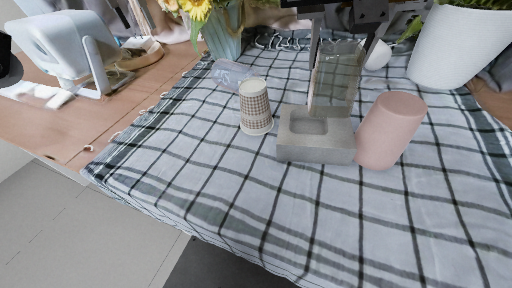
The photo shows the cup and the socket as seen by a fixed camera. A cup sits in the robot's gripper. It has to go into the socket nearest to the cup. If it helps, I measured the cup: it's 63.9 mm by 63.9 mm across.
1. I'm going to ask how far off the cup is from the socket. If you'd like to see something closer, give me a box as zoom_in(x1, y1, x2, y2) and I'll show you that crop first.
zoom_in(270, 40, 400, 170)
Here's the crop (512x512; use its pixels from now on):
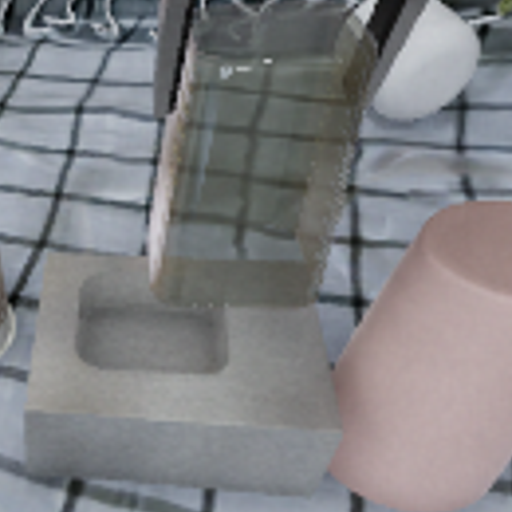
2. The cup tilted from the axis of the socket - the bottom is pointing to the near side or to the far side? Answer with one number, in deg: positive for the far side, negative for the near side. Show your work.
If it were straight, the cup would be seen about 53° from end-on
It's seen about 58° from end-on
Its top leans 58 - 53 = 5° to the far side, so its bottom points to the near side
Answer: -5
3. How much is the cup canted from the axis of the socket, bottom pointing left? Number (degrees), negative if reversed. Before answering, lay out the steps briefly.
Bottom at [227, 263]
50 mm back along its center line: [250, 148]
If it were straight, that would be at [255, 154]
The difference has a component of 4.9 px left
At about 2.88 px/mm, that's 4.9 / 2.88 = 1.7 mm
Its top leans asin(1.7 / 50) = 2° that way, so its bottom points right
Answer: -2
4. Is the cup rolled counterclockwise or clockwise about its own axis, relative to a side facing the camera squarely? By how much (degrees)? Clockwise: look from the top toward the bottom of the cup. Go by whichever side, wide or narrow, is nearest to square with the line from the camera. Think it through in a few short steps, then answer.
Across its bottom, its midline runs from [148, 262] to [309, 264]
Square to the camera, that would run from [149, 254] to [310, 273]
So it's rolled about 12° counterclockwise
Answer: 12° counterclockwise
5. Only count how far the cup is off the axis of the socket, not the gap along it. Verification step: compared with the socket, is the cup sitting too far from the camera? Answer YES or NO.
YES
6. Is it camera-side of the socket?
No.
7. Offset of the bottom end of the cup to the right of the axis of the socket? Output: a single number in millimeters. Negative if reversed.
26.5
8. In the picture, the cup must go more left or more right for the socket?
More left
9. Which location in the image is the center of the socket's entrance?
[150, 319]
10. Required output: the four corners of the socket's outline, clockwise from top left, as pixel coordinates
[81, 271], [221, 276], [232, 377], [73, 367]
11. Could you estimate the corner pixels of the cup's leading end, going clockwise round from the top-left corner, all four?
[146, 224], [295, 224], [325, 310], [151, 307]
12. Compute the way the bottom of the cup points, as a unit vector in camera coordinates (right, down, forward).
[0.09, 0.72, 0.69]
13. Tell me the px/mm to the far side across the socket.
1.5
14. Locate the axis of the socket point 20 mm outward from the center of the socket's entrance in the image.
[156, 285]
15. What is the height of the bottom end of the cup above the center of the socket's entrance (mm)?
29.1
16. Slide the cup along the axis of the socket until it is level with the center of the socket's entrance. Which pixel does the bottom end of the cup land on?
[214, 315]
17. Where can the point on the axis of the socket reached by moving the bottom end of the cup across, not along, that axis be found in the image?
[159, 268]
